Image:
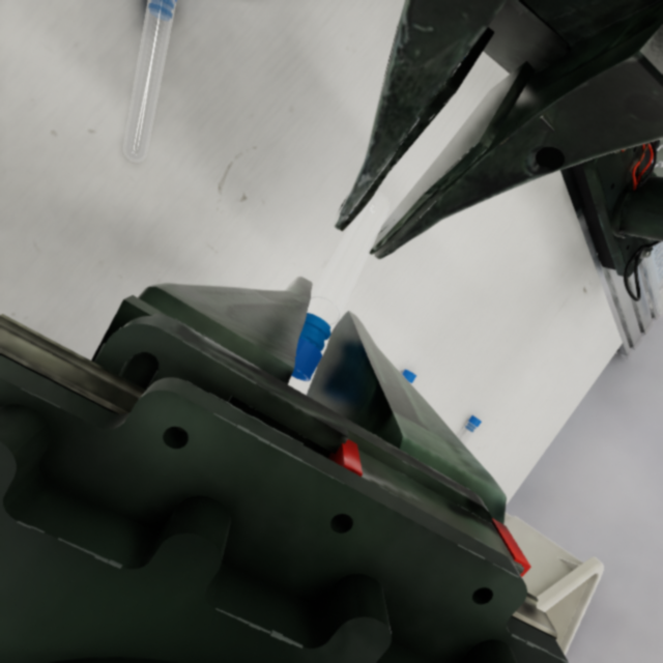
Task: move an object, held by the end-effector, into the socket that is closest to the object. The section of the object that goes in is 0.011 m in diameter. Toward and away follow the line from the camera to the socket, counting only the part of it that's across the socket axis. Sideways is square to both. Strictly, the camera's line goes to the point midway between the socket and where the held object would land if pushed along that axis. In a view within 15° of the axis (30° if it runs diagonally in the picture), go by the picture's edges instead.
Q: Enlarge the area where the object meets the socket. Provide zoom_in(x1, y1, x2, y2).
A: zoom_in(240, 210, 400, 370)
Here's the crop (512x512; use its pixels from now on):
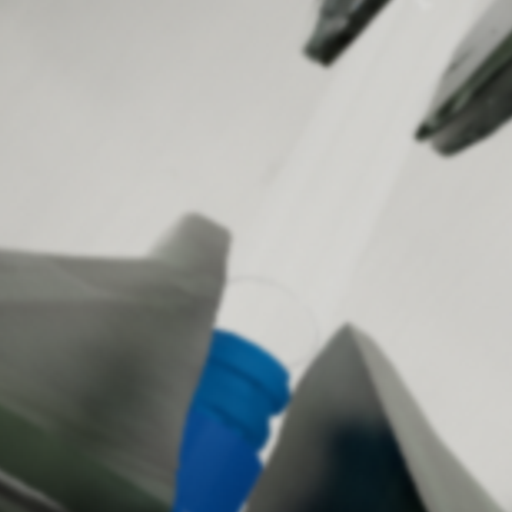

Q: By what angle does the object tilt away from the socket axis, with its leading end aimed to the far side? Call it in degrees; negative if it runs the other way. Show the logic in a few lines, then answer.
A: If it were straight, the object would be seen about 47° from end-on
It's seen about 72° from end-on
Its rear end leans 72 - 47 = 25° to the far side, so its leading end points to the near side
So: -25

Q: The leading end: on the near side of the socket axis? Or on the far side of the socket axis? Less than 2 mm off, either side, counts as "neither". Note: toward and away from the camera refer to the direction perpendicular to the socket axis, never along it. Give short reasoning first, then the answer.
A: Leading end at (245,356), socket at (262,325)
Gap along the axis ≈ 12.1 mm
Pushed straight in, it lands at (286,275)
Its miss has a component of 55.0 px to the near side
Scale that way ≈ 7.15 px/mm
Offset = 55.0 / 7.15 = 7.7 mm
So: near side

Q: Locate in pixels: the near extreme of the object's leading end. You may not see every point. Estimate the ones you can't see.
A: (253,338)

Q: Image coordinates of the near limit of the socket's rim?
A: (281,289)

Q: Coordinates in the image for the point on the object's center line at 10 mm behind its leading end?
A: (193,449)

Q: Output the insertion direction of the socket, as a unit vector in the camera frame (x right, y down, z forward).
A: [0.31, -0.67, 0.67]

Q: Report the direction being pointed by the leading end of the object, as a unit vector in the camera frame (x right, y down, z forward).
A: [0.45, -0.84, 0.31]

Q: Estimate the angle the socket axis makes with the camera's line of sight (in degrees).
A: 46 deg
